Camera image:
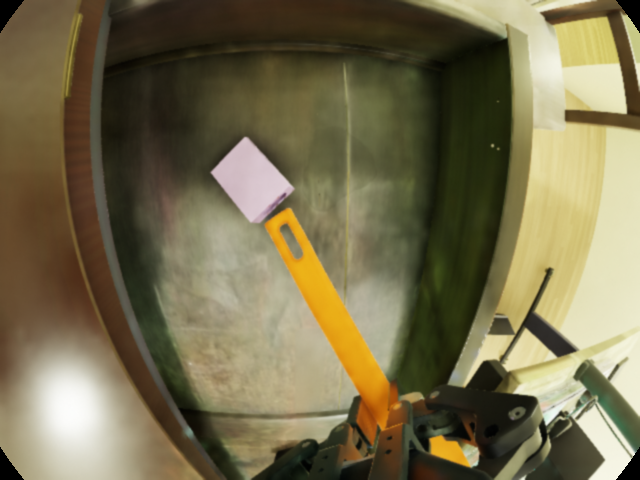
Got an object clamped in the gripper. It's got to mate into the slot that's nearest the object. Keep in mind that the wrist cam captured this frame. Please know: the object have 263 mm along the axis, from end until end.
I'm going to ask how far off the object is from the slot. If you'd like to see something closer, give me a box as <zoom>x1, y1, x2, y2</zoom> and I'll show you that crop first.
<zoom>210, 150, 360, 300</zoom>
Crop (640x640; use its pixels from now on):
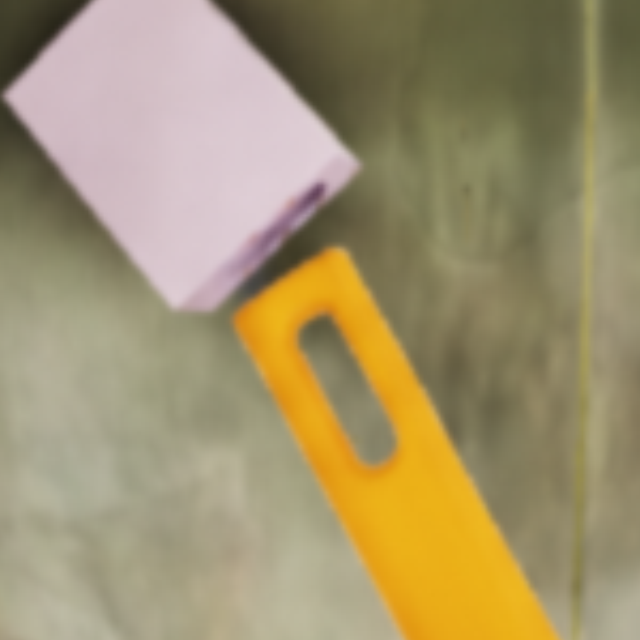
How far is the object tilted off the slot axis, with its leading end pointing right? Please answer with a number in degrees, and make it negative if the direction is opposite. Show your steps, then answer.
Leading end at [284, 279]
50 mm back along its center line: [437, 562]
If it were straight, that would be at [496, 523]
The difference has a component of 67.8 px left
At about 6.72 px/mm, that's 67.8 / 6.72 = 10.1 mm
Its back end leans asin(10.1 / 50) = 12° that way, so its leading end points right
=> 12
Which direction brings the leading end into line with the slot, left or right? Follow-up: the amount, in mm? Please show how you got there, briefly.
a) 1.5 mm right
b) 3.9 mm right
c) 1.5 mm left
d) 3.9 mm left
Leading end at [284, 279], slot at [275, 231]
Gap along the axis ≈ 7.2 mm
Pushed straight in, it lands at [255, 246]
Its miss has a component of 24.9 px left
Scale that way ≈ 6.34 px/mm
Offset = 24.9 / 6.34 = 3.9 mm
=> b
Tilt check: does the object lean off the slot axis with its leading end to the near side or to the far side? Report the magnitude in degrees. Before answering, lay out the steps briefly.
If it were straight, the object would be seen about 76° from end-on
It's seen about 68° from end-on
Its back end leans 76 - 68 = 8° to the near side, so its leading end points to the far side
=> 8° to the far side
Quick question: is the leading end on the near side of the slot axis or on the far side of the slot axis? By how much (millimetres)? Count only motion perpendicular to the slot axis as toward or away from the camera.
Can't tell exactly from this view: probably between 8.0 mm to the near side and 2.0 mm to the far side. I'd look again from closer, or from another side.
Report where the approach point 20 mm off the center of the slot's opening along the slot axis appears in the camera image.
[356, 324]
